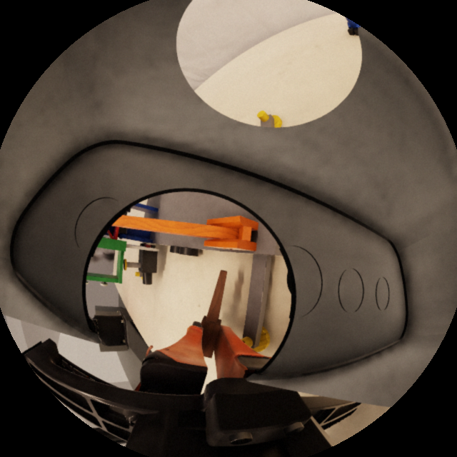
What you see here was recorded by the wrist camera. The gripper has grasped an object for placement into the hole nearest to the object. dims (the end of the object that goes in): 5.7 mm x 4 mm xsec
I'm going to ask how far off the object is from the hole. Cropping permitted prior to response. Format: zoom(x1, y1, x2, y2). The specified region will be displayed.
zoom(170, 220, 270, 320)
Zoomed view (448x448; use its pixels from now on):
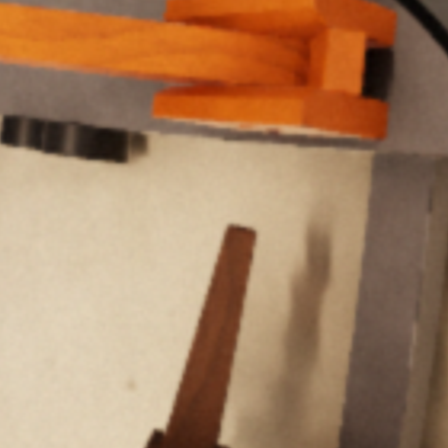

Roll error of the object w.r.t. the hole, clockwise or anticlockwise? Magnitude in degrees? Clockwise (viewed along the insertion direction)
Can't tell exactly from this view: probably between 3° anticlockwise and 45° anticlockwise. A closer look or another angle would help.

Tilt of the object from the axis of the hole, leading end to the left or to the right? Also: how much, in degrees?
Right, 8°

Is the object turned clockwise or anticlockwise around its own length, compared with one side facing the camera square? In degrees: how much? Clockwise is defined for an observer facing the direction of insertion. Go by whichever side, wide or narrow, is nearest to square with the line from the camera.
Unclear from this view: somewhere between 14° clockwise and 28° anticlockwise. I'd look again from closer, or from another side.

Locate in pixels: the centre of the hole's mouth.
(251, 126)

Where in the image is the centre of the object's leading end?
(242, 227)

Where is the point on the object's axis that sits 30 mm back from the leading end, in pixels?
(201, 398)

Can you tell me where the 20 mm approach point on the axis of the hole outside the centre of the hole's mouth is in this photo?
(240, 252)

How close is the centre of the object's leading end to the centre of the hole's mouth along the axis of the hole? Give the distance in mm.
16 mm

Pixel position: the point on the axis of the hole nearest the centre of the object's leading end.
(242, 229)

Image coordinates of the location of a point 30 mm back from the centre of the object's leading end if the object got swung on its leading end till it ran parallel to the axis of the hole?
(226, 404)

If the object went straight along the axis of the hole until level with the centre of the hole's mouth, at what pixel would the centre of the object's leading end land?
(251, 126)
